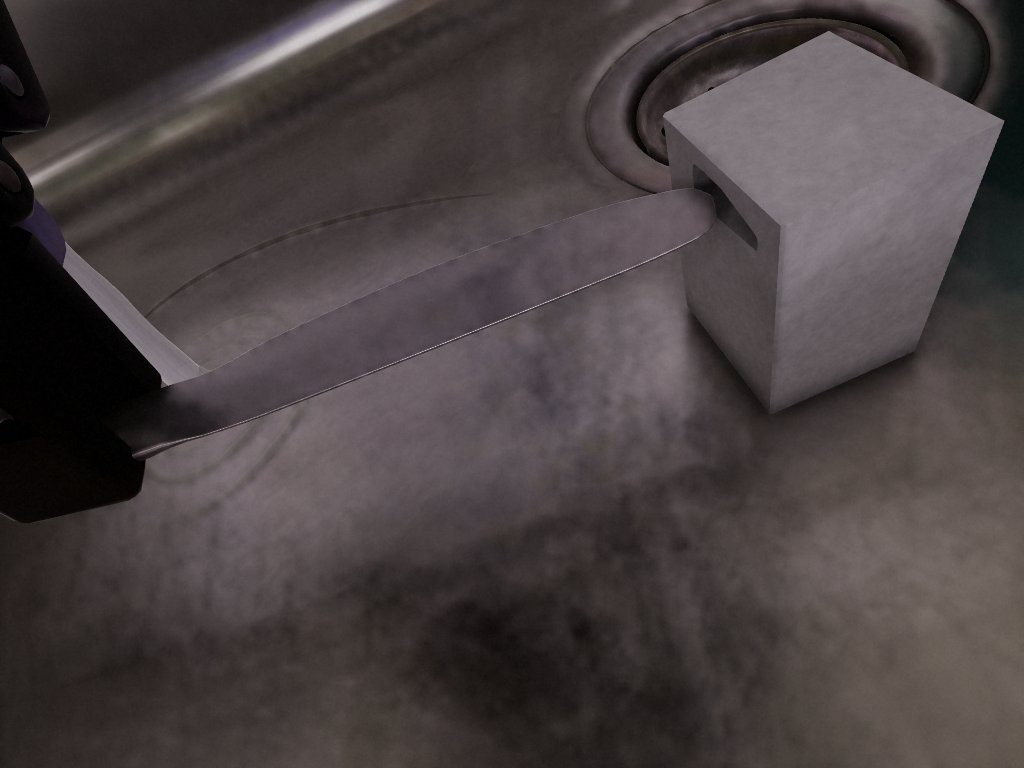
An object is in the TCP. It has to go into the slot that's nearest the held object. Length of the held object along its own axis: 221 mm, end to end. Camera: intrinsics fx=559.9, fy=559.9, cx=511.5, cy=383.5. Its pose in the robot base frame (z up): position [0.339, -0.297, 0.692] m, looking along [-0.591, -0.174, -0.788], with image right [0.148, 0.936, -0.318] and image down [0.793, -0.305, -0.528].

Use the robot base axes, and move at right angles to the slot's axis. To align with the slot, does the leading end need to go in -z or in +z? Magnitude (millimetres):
0.6 mm -z
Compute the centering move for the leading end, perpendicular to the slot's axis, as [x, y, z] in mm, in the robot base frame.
[1.8, 0.3, -0.6]
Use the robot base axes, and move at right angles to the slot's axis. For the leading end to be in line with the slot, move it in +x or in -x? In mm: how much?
1.8 mm +x
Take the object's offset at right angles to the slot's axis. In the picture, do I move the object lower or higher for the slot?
Move it lower in the picture.
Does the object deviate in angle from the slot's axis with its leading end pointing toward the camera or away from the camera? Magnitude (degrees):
1 deg toward
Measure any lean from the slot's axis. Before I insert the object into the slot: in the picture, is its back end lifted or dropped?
Lifted
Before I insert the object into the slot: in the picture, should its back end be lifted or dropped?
Dropped
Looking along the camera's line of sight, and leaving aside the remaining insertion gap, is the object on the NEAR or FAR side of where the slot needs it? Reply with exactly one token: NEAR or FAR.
FAR
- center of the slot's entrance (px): (723, 207)
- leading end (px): (714, 200)
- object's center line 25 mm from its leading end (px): (569, 257)
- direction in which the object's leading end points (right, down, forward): [0.93, -0.35, -0.10]
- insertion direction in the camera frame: [0.90, -0.42, -0.08]
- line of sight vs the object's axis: 71 deg
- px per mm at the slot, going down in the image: 6.3
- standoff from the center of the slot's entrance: 0.4 mm
